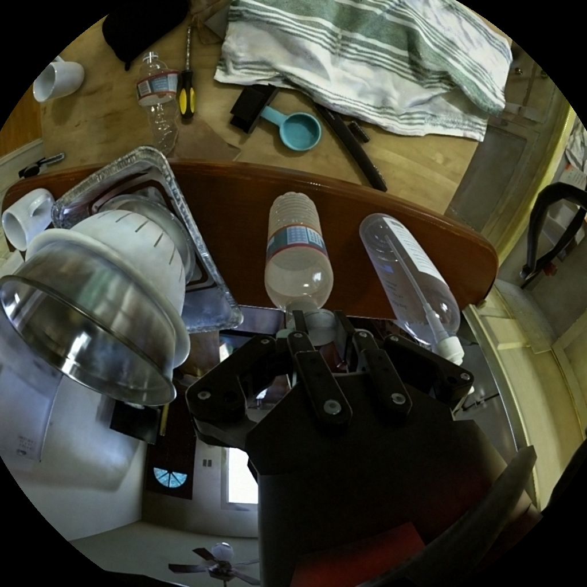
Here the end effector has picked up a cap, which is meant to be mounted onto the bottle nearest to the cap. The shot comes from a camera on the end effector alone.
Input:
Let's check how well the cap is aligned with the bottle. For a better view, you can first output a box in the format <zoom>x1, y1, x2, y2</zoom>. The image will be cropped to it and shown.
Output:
<zoom>270, 270, 370, 370</zoom>
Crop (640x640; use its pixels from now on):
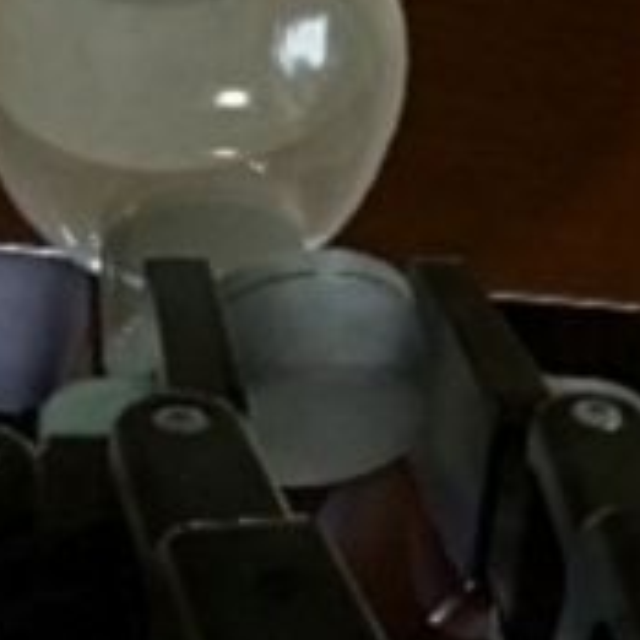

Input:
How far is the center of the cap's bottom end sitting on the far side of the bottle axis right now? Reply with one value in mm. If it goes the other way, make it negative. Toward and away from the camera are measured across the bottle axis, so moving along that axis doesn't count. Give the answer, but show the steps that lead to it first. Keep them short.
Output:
Leading end at (301, 320), bottle at (210, 354)
Gap along the axis ≈ 1.8 mm
Pushed straight on, it lands at (299, 307)
Its miss has a component of 37.2 px closer to the camera
Scale that way ≈ 4.98 px/mm
Offset = 37.2 / 4.98 = 7.5 mm
=> -7.5

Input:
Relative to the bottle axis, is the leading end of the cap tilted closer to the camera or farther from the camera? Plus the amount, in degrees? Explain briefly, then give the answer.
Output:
Leading end at (301, 320)
10 mm back along its center line: (312, 390)
If it were straight, that would be at (310, 391)
The difference has a component of 0.5 px closer to the camera
At about 4.97 px/mm, that's 0.5 / 4.97 = 0.1 mm
Its rear end leans asin(0.1 / 10) = 1° that way, so its leading end points farther from the camera
=> 1° farther
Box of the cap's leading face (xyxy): [187, 246, 414, 385]
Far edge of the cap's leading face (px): (305, 385)
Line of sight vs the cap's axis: 53°
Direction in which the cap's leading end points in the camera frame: [-0.06, -0.71, 0.70]
